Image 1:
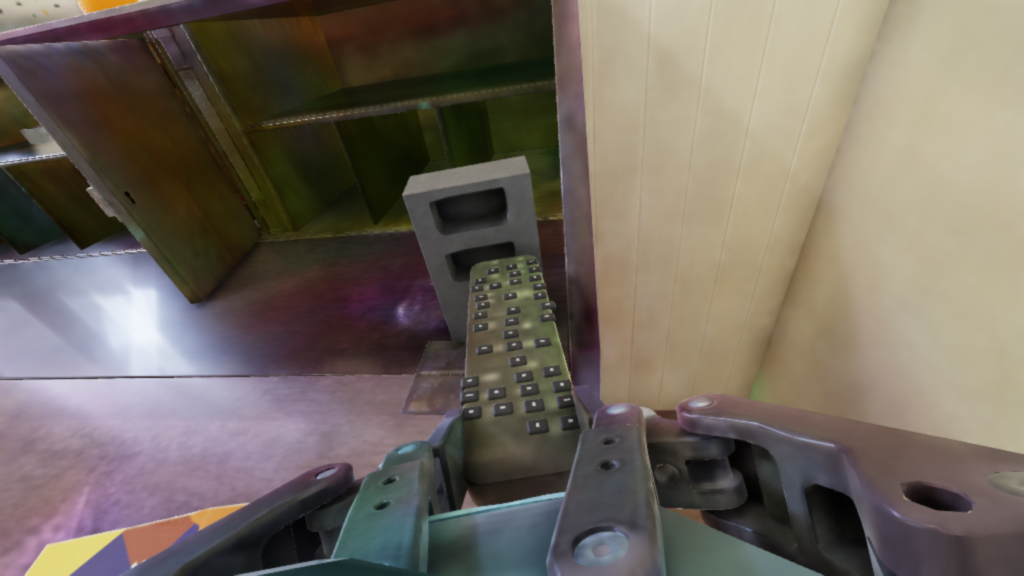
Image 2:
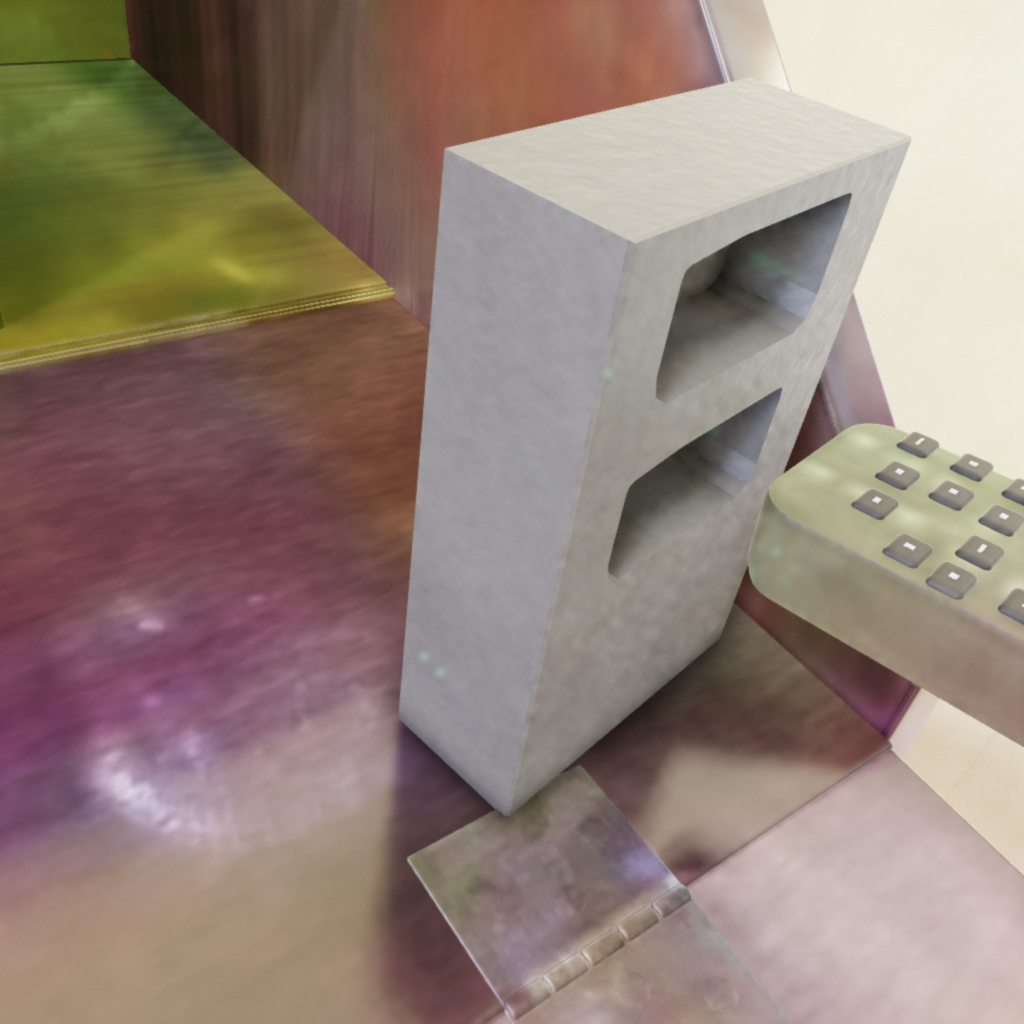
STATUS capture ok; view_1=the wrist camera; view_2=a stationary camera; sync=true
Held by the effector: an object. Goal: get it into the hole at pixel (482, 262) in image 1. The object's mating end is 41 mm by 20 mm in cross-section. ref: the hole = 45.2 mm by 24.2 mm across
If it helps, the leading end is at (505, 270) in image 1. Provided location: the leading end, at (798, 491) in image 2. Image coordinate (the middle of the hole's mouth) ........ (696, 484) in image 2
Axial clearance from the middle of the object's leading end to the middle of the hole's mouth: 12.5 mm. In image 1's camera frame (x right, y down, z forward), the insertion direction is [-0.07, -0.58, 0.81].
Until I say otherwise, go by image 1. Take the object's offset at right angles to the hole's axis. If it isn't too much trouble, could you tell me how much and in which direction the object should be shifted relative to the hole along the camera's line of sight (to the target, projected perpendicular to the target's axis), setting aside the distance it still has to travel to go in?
1.2 mm away from the camera

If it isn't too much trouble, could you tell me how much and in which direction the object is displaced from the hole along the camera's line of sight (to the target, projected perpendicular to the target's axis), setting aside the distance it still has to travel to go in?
1.2 mm toward the camera

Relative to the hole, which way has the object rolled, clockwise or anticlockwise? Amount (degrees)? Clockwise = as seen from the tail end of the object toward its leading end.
Clockwise, 0.7 degrees

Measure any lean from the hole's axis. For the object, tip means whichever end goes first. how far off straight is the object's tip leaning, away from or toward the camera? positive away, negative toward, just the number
+4.3°

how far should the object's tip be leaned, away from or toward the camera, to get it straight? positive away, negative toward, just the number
-4.3°

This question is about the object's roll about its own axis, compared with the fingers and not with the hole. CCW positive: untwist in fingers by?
+1.8°

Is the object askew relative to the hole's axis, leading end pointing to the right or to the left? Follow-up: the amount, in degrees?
Right, 0.1 degrees

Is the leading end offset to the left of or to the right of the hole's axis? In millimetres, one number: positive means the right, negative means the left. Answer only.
+14.4

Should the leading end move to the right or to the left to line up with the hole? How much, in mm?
Left, 14.4 mm
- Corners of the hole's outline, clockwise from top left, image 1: (443, 252), (513, 240), (518, 271), (453, 283)
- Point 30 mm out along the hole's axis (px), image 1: (482, 289)
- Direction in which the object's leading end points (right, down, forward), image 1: [-0.07, -0.52, 0.85]
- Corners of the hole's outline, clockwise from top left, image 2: (630, 478), (784, 384), (747, 488), (601, 590)
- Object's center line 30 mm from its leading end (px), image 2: (960, 574)
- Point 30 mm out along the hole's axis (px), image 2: (847, 578)
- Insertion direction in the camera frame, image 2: [-0.71, -0.52, 0.47]
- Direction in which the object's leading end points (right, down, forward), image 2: [-0.73, -0.46, 0.52]
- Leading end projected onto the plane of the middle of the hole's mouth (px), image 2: (740, 457)
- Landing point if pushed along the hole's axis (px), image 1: (504, 259)
